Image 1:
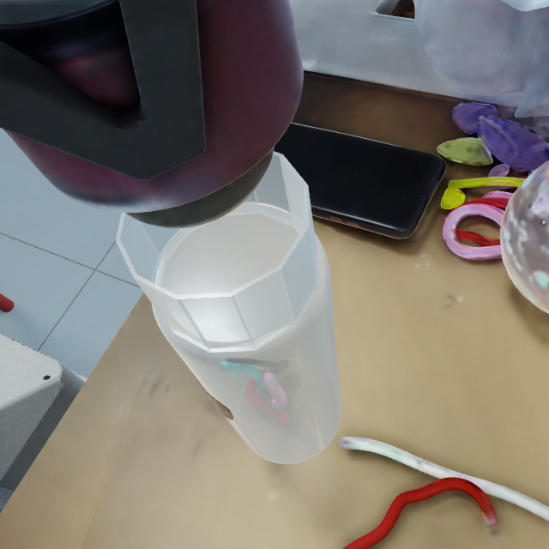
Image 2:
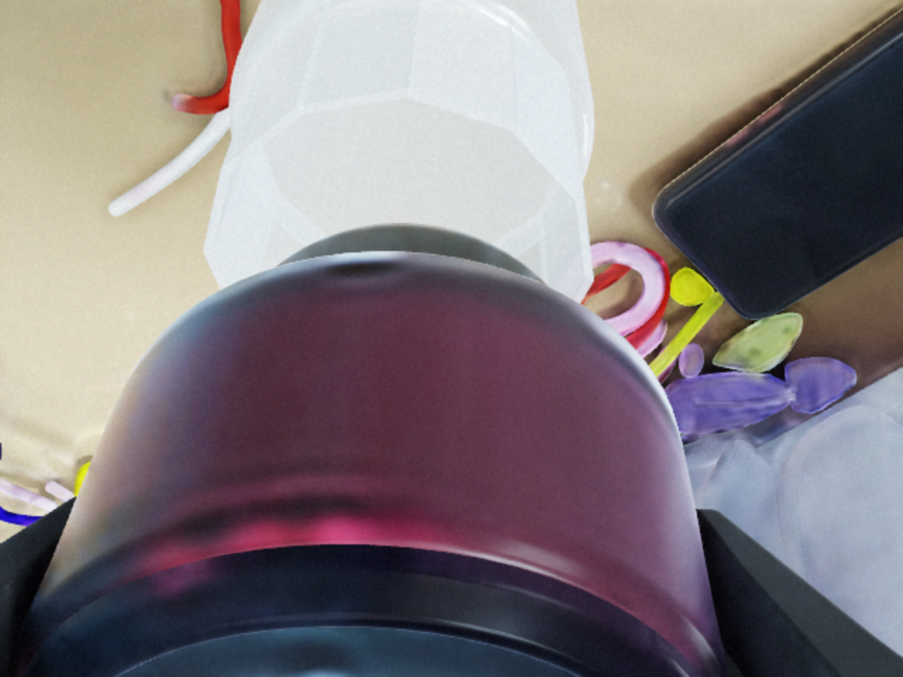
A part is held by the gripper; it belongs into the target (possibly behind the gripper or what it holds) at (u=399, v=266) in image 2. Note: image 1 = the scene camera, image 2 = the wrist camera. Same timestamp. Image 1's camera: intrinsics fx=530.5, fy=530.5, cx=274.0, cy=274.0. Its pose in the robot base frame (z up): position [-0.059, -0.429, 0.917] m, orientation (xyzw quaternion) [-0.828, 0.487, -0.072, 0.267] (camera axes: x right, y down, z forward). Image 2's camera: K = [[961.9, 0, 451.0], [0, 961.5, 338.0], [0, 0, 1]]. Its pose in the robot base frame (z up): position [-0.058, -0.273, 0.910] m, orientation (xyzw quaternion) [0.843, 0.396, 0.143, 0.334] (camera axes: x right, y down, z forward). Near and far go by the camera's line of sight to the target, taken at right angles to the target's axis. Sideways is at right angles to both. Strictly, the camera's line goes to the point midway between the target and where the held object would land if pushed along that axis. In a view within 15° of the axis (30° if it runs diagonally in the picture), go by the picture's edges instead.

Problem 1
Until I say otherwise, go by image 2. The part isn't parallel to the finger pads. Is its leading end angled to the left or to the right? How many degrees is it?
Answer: 1° right
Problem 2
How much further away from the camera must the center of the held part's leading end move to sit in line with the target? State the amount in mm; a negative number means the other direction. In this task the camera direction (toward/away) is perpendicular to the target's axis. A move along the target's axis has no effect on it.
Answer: -0.1
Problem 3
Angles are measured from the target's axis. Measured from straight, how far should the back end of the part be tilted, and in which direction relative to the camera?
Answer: 4°, away from the camera
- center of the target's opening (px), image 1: (212, 213)
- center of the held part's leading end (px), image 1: (194, 163)
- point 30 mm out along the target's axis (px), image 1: (184, 143)
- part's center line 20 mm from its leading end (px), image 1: (168, 110)
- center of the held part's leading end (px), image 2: (410, 352)
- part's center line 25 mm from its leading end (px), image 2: (398, 480)
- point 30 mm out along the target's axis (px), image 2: (385, 402)
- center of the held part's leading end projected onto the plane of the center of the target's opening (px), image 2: (417, 268)
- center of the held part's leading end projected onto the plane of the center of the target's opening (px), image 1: (211, 206)
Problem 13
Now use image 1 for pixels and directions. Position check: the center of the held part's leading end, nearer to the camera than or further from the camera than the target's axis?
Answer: further
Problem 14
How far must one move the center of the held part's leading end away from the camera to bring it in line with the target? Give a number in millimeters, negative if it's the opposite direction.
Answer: -2.9
